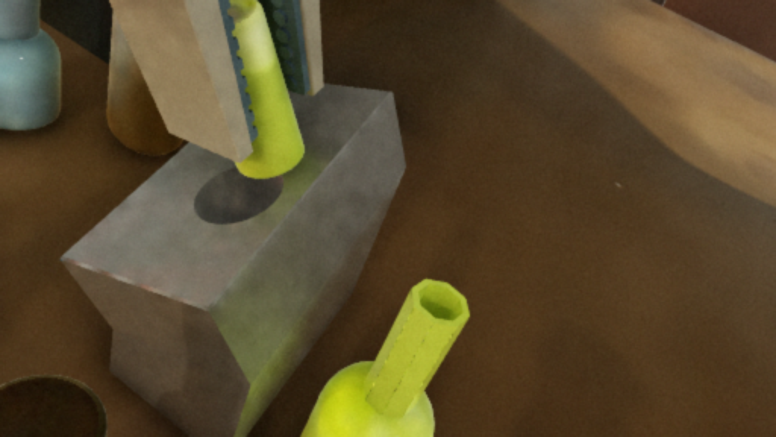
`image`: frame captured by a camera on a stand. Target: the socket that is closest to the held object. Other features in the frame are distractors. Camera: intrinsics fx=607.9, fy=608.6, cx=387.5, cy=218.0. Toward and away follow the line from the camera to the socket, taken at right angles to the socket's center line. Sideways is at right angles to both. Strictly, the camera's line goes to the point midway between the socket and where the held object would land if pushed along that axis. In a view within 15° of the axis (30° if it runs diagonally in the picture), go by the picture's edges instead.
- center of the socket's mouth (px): (238, 192)
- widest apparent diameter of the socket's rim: 94 px
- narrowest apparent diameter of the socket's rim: 53 px
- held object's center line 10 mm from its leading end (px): (259, 123)
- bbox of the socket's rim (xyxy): [193, 164, 283, 223]
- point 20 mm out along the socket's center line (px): (207, 119)
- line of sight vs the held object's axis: 56 degrees
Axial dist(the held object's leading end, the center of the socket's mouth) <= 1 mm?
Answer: yes
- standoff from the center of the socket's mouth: 0 mm
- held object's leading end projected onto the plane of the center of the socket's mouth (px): (272, 159)
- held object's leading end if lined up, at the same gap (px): (238, 191)
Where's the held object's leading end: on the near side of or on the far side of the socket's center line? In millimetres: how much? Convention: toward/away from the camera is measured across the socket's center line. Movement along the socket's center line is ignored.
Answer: 8 mm to the far side
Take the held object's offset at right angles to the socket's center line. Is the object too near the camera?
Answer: No
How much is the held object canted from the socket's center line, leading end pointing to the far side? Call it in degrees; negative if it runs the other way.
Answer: 1
